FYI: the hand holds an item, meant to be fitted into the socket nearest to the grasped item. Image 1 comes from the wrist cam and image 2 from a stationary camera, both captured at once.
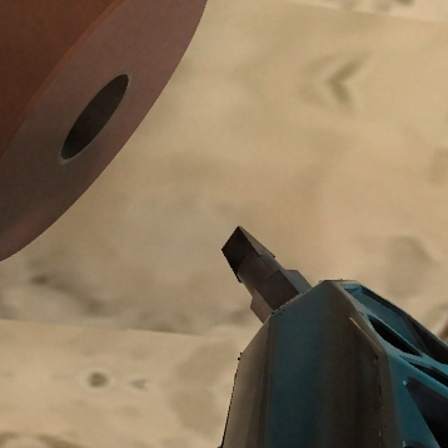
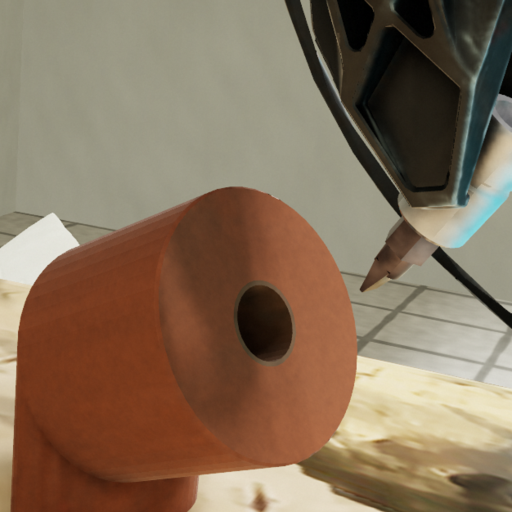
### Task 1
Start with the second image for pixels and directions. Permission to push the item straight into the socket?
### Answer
No. Swing the item's back end 29° toward the bottom of the picture, pivoting on its leading end. Shift the item 1.2 mm toward the bottom of the picture and 1.1 mm to the far side. Then slide it straight in.
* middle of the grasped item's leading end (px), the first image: (230, 237)
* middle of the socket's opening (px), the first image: (95, 117)
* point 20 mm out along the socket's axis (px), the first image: (216, 211)
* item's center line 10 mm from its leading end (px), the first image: (276, 291)
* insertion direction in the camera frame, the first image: [-0.78, -0.61, 0.12]
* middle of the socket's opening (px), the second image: (265, 323)
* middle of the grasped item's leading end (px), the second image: (368, 289)
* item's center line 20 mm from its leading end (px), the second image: (449, 198)
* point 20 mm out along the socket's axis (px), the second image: (356, 300)
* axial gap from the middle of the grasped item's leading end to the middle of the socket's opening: 23.6 mm
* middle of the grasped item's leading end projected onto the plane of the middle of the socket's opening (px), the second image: (259, 317)
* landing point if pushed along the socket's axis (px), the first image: (87, 125)
